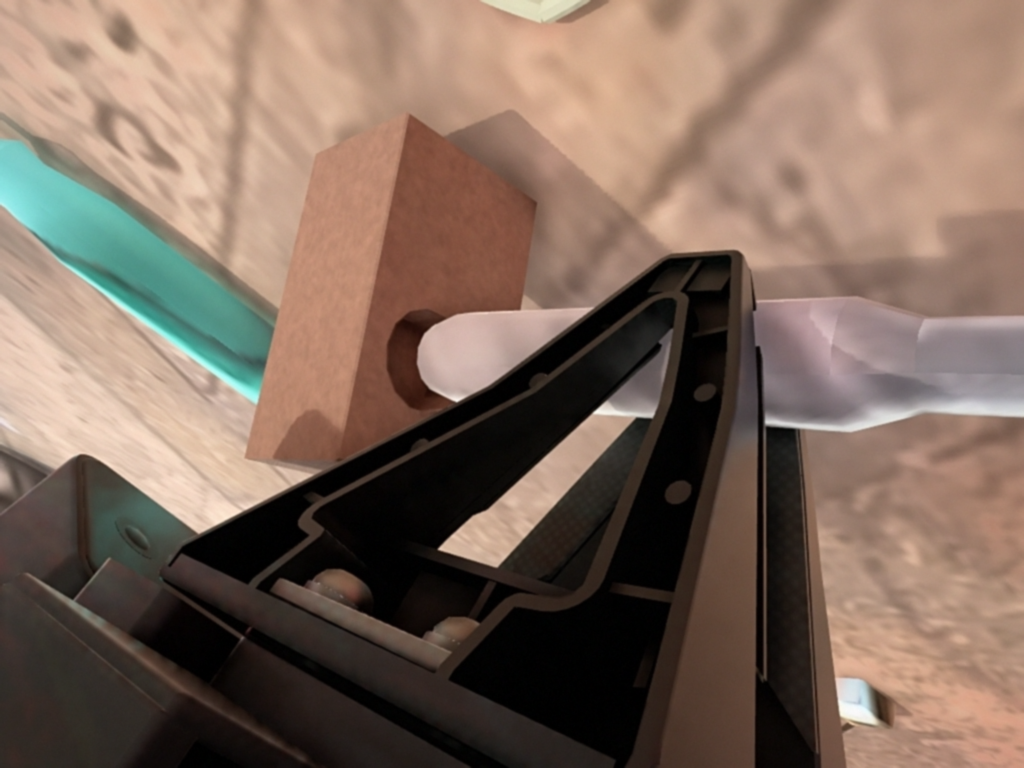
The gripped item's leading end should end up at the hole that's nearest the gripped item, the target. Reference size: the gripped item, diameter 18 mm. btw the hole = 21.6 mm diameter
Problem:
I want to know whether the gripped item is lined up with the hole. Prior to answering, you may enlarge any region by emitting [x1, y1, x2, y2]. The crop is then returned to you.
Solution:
[330, 230, 530, 430]
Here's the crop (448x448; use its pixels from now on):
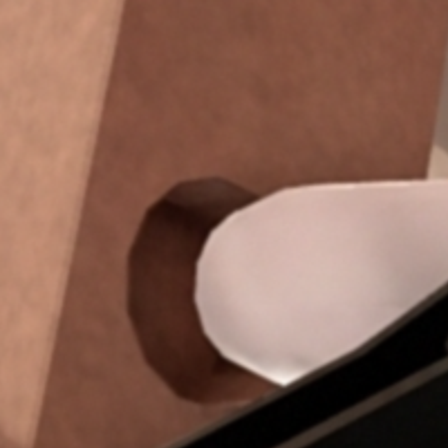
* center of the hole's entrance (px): (218, 292)
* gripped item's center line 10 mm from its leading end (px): (334, 288)
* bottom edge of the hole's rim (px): (232, 408)
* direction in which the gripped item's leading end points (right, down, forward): [-0.75, -0.03, 0.66]
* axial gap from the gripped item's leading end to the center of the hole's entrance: 5 mm
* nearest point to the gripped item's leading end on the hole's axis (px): (258, 287)
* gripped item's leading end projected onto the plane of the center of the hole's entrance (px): (213, 292)

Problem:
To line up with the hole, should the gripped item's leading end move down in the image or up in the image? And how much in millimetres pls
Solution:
0 mm
